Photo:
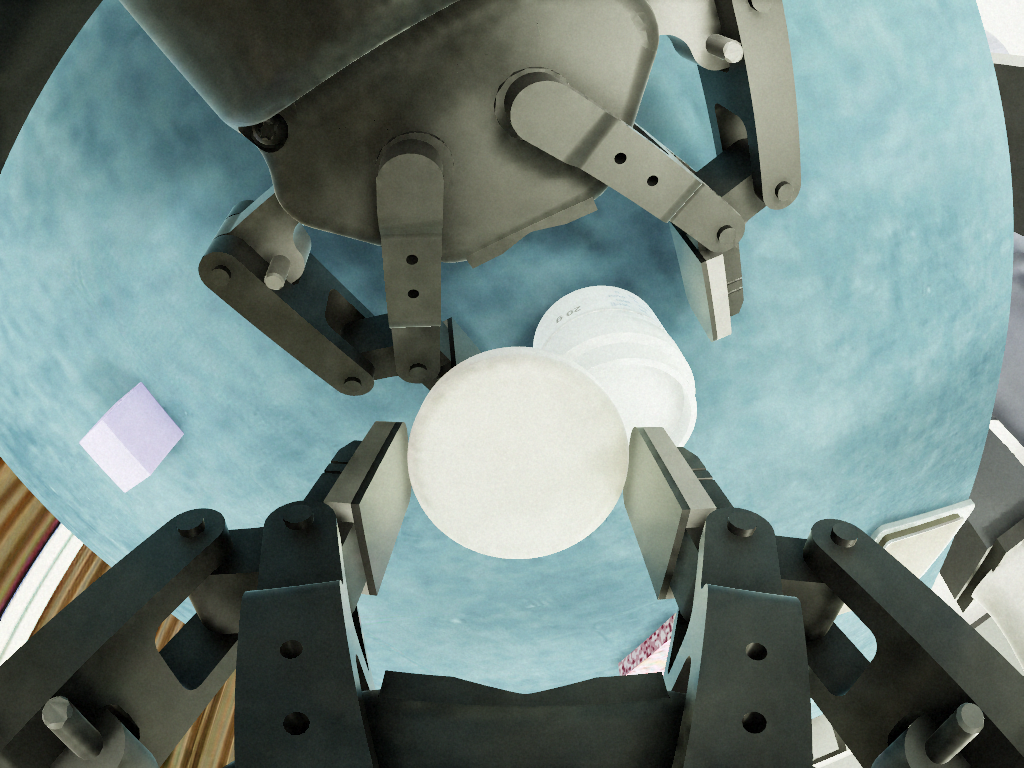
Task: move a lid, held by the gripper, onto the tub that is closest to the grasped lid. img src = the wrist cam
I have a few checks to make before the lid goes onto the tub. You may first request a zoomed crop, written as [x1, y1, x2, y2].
[240, 170, 800, 730]
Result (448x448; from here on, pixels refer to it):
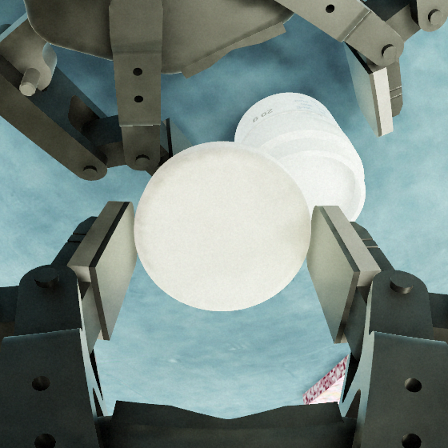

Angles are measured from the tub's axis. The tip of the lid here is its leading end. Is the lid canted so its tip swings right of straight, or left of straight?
Left

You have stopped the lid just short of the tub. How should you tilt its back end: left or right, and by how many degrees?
Left, 4°

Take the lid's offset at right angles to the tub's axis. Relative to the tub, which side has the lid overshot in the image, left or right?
Left

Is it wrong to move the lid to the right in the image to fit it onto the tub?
No

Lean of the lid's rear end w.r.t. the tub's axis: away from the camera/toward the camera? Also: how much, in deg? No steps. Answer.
toward, 19 degrees

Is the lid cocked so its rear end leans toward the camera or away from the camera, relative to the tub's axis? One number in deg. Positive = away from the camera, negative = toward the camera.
-19

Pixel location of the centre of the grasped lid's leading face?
[222, 224]

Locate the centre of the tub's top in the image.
[306, 204]

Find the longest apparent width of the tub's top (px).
122 px

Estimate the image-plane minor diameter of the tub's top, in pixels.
93 px

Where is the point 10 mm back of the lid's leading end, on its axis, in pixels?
[222, 237]

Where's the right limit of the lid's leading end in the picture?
[304, 209]

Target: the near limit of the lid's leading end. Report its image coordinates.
[203, 143]

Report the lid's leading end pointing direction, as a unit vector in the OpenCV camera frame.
[-0.01, -0.24, 0.97]

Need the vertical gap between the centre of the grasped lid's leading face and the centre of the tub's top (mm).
9.2 mm

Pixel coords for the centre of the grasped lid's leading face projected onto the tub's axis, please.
[311, 221]

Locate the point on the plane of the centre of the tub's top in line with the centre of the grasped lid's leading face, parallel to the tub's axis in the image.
[222, 207]
